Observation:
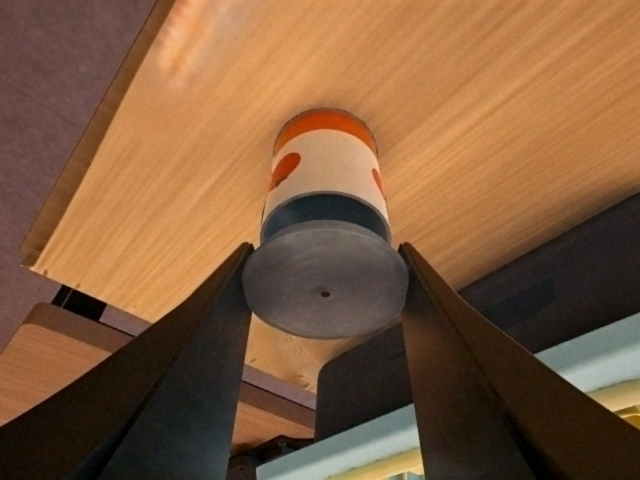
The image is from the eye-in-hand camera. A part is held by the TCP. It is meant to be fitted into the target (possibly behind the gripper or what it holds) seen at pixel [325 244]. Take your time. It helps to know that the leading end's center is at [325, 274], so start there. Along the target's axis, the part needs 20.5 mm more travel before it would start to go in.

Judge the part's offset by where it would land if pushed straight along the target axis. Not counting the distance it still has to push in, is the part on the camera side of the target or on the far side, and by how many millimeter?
On the camera side, 7.5 mm.

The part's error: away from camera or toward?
Toward the camera.
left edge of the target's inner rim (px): [263, 244]
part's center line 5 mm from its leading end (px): [325, 287]
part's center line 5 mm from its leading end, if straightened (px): [325, 287]
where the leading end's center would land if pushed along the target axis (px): [325, 227]
